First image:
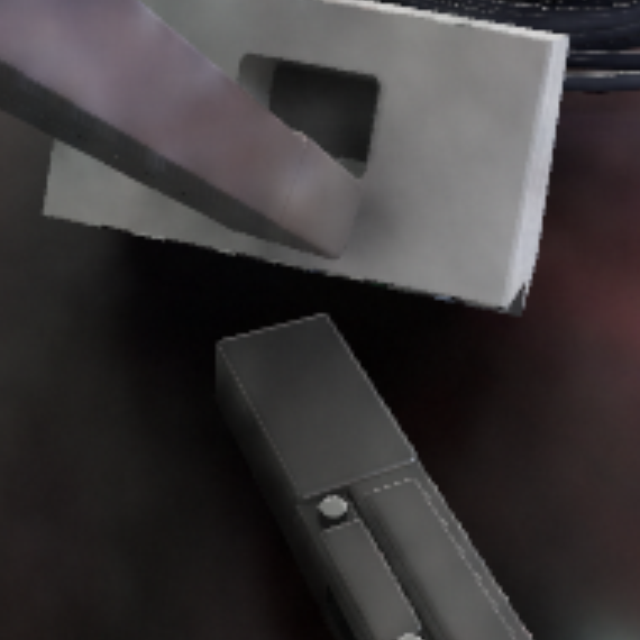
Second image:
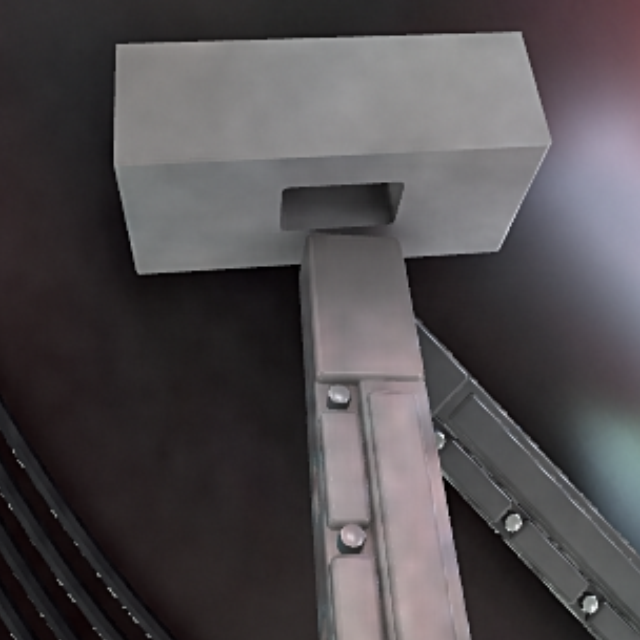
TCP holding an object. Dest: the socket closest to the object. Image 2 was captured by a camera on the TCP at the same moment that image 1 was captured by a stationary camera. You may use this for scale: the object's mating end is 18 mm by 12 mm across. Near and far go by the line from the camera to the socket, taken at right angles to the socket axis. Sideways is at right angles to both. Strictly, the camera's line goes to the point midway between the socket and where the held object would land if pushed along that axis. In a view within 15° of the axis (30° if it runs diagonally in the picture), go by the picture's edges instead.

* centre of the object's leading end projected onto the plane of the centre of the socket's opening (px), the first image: (303, 204)
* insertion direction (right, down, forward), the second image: [-0.11, -0.83, 0.54]
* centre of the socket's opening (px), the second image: (340, 207)

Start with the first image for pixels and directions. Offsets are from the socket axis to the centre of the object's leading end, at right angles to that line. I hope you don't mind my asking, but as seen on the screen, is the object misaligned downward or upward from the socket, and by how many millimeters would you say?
Downward, 12 mm

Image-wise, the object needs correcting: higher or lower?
Higher
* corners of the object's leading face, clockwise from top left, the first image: (255, 152), (367, 184), (341, 263), (228, 229)
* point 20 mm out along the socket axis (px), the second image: (353, 310)

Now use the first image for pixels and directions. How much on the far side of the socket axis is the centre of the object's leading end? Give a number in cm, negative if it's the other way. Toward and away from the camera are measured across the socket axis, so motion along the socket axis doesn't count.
0.5

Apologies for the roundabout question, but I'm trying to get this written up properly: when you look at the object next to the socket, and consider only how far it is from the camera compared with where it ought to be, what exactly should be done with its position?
Move it closer to the camera
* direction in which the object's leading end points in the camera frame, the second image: [-0.08, -0.62, 0.78]
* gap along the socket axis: 0.3 cm
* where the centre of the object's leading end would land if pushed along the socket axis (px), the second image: (347, 239)
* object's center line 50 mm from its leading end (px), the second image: (377, 497)

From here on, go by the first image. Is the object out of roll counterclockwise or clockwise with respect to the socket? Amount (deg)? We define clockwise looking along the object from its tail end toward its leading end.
clockwise, 4.9°

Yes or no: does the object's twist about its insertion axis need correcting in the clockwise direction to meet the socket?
No
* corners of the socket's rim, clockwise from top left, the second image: (282, 187), (405, 181), (393, 224), (279, 231)
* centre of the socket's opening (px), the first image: (302, 115)
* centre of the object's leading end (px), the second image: (349, 255)

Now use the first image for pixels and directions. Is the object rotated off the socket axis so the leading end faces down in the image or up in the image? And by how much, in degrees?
down, 16.8°

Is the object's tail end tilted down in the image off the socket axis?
no
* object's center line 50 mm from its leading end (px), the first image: (179, 128)
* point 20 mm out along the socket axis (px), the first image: (262, 127)
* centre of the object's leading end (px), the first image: (297, 207)
